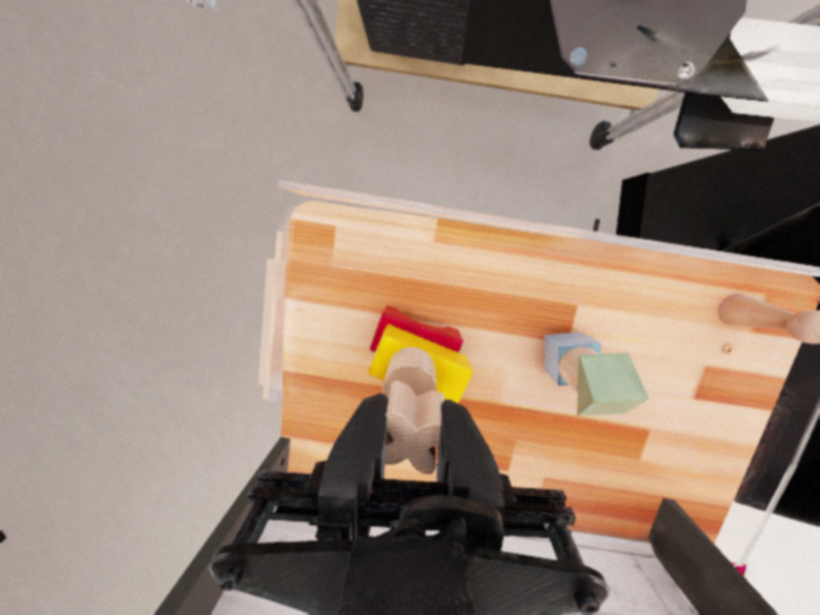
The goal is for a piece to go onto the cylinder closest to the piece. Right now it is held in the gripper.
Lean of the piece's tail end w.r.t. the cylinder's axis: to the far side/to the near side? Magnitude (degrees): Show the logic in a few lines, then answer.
If it were straight, the piece would be seen about 29° from end-on
It's seen about 34° from end-on
Its tail end leans 34 - 29 = 5° to the far side, so its leading end points to the near side
So: far side, 5°
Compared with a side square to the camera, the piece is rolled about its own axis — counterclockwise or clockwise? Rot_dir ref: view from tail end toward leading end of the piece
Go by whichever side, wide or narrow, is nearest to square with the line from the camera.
clockwise
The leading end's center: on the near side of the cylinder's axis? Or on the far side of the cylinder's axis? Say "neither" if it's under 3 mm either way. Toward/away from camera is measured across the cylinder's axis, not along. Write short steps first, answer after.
Leading end at (412, 409), cylinder at (409, 390)
Gap along the axis ≈ 19.8 mm
Pushed straight on, it lands at (413, 390)
Its miss has a component of 0.8 px to the near side
Scale that way ≈ 1.74 px/mm
Offset = 0.8 / 1.74 = 0.5 mm
So: neither
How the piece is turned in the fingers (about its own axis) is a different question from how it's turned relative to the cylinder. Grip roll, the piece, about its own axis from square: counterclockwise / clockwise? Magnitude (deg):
clockwise, 10°
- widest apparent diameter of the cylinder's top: 54 px
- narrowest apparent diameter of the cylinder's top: 50 px
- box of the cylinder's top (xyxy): [383, 365, 436, 415]
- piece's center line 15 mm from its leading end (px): (411, 429)
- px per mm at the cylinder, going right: 1.9
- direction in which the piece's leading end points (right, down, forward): [0.03, -0.29, 0.96]
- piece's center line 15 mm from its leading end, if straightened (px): (411, 426)
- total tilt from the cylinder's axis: 5°
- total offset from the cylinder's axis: 2.2 mm
